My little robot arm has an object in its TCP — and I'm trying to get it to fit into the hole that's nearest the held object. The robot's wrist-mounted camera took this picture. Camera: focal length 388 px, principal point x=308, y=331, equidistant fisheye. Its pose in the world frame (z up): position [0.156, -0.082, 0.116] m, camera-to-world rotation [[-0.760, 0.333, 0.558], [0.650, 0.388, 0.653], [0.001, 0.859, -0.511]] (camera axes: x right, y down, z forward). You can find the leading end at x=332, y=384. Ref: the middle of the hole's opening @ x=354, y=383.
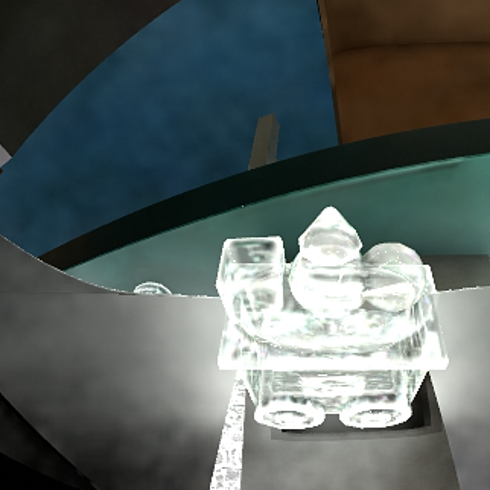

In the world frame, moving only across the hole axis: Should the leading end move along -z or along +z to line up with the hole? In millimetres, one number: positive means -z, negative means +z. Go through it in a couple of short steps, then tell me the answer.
Move right ≈ 7.8 mm, along [-0.81, 0.59, 0.05]
Move farther from the camera ≈ 2.4 mm, along [-0.04, 0.03, -1.00]
z: 7.8 × 0.05 + 2.4 × -1.0 = -2.0 mm
So: 2.0

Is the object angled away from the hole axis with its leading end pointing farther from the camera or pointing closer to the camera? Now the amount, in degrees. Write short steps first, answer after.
If it were straight, the object would be seen about 23° from end-on
It's seen about 24° from end-on
Its rear end leans 24 - 23 = 1° farther from the camera, so its leading end points closer to the camera
So: closer, 1°

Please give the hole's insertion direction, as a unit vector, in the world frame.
[0.59, 0.81, 0.00]

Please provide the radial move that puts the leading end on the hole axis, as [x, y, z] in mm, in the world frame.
[-6.4, 4.7, -2.0]

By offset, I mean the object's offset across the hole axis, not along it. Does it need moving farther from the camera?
Yes.

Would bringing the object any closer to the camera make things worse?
Yes

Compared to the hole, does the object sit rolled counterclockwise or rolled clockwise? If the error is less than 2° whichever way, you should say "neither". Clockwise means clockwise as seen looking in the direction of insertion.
neither
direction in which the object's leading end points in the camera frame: [0.08, 0.53, 0.85]
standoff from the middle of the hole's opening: 4.1 mm
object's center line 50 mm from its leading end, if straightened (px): x=327, y=302
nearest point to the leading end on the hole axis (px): x=354, y=378
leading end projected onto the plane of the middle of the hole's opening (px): x=332, y=389
